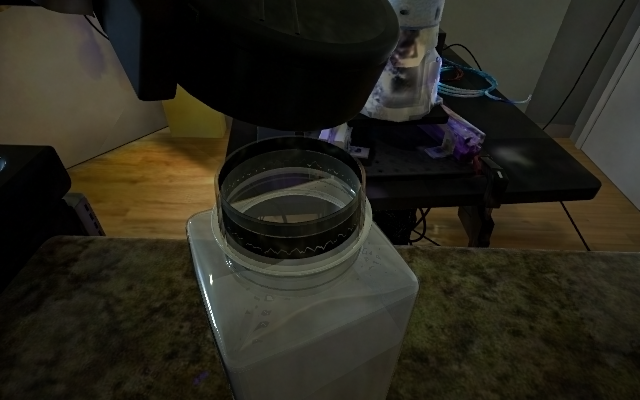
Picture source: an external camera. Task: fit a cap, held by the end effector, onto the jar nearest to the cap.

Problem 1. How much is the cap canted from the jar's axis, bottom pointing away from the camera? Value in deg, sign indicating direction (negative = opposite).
14
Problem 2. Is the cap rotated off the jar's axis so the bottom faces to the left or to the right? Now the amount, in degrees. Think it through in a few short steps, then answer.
Bottom at [269, 56]
10 mm back along its center line: [278, 19]
If it were straight, that would be at [266, 14]
The difference has a component of 12.2 px to the right
At about 4.25 px/mm, that's 12.2 / 4.25 = 2.9 mm
Its back end leans asin(2.9 / 10) = 17° that way, so its bottom points to the left
Final answer: Left, 17°
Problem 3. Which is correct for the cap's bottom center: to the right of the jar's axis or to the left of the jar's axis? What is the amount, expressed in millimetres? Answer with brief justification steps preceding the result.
Bottom at [269, 56], jar at [290, 173]
Gap along the axis ≈ 37.2 mm
Pushed straight on, it lands at [278, 174]
Its miss has a component of 12.8 px to the left
Scale that way ≈ 3.12 px/mm
Offset = 12.8 / 3.12 = 4.1 mm
Final answer: Left, 4.1 mm
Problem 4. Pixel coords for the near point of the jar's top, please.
[295, 226]
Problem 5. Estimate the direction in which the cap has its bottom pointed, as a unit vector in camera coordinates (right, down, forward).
[-0.32, 0.58, 0.75]
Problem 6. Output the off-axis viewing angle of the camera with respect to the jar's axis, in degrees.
54°
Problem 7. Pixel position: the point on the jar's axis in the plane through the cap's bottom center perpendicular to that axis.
[285, 56]
